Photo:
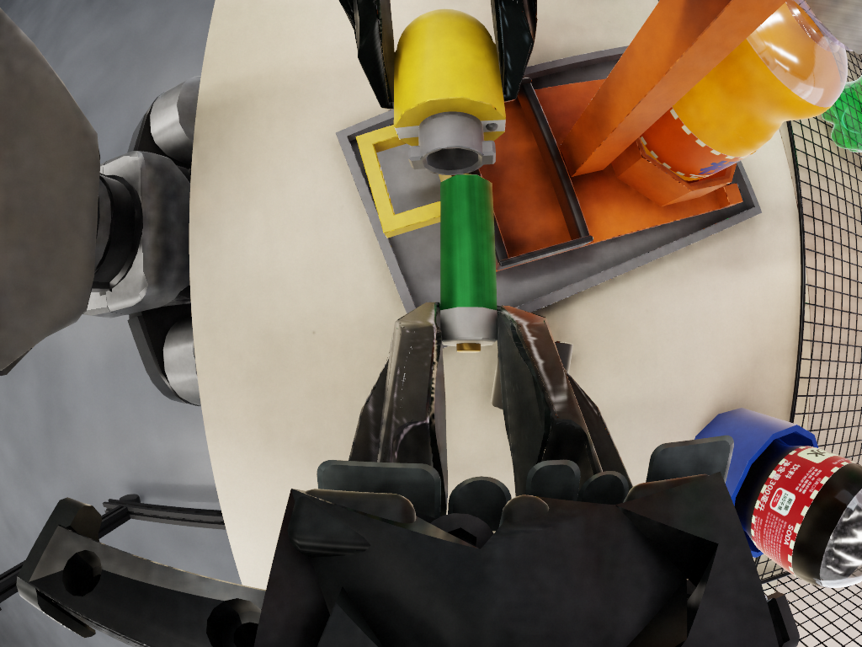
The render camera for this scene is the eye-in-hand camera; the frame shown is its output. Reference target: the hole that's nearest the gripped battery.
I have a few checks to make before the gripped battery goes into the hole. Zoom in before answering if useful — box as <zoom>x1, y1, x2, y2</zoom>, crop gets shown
<zoom>290, 40, 630, 380</zoom>
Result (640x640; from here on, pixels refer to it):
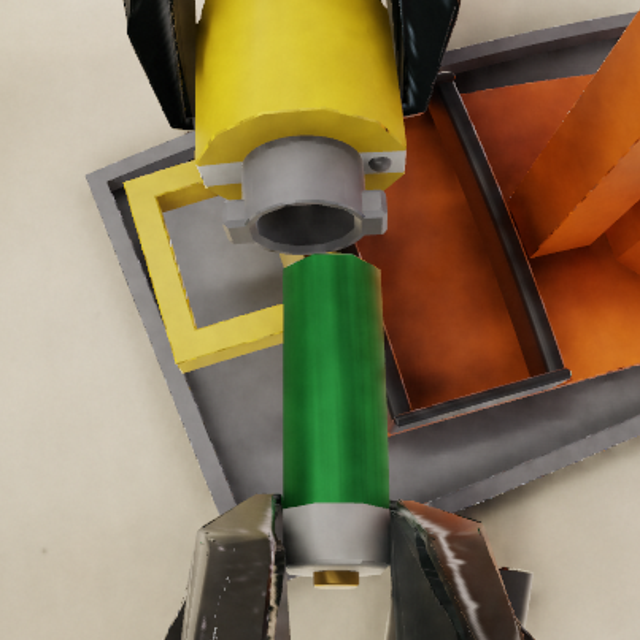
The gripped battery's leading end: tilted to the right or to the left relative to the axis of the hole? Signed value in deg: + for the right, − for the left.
1.7
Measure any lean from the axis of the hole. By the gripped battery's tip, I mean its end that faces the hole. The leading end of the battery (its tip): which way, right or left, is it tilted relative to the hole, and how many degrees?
Right, 1.7°
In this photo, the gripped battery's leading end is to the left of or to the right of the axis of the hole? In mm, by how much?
Right, 3.4 mm
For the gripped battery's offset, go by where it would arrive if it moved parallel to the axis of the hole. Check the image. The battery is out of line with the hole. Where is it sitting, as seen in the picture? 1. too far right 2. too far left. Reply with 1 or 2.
1
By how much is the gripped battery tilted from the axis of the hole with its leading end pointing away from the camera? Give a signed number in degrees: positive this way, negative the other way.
5.0
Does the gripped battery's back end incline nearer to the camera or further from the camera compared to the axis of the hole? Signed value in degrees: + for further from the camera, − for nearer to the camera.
-5.0
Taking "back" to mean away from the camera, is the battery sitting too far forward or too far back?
too far forward
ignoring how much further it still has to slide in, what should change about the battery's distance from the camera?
make it farther
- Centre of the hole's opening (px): (305, 230)
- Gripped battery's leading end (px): (330, 273)
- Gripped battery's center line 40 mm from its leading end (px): (335, 542)
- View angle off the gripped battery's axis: 61.9°
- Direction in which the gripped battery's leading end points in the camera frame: [0.01, -0.99, 0.16]
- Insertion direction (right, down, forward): [-0.03, -1.00, 0.07]
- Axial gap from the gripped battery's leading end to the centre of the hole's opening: 10.7 mm
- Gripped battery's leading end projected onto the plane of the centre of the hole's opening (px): (326, 210)
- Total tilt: 5.3°
